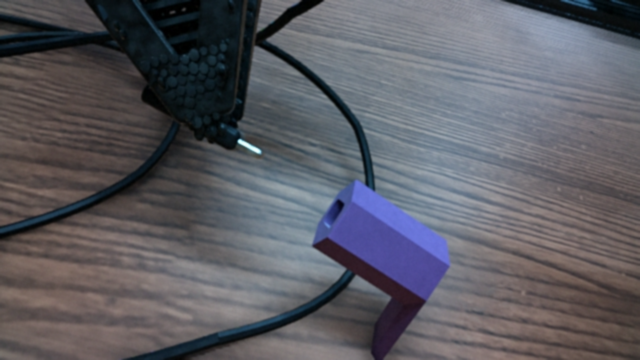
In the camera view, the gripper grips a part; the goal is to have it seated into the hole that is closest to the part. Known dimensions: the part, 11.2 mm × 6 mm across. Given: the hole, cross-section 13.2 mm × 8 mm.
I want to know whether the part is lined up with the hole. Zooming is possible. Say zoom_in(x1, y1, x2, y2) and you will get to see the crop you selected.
zoom_in(120, 0, 440, 320)
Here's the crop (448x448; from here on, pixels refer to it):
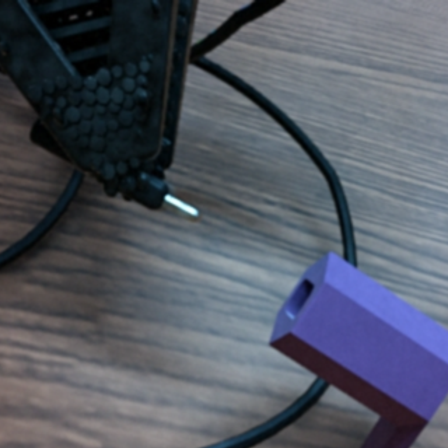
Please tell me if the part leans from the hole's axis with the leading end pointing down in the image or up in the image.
Up
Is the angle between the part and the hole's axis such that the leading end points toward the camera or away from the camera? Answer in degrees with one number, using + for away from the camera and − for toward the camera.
-7.0
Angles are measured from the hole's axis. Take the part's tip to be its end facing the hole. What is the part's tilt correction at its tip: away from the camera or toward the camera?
The tip needs 7.0° away from the camera.
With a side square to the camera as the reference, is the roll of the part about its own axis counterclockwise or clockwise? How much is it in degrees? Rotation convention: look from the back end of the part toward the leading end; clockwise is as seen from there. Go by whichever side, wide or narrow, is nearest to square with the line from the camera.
1.3° clockwise
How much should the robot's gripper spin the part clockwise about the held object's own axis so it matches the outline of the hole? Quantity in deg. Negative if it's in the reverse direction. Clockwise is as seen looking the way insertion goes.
0.3
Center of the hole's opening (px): (299, 297)
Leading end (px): (199, 219)
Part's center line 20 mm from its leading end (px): (109, 168)
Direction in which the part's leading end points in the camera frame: [0.87, 0.49, 0.04]
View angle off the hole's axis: 77.1°
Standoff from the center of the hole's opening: 25 mm
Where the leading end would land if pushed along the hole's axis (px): (305, 288)
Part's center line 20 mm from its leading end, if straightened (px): (111, 160)
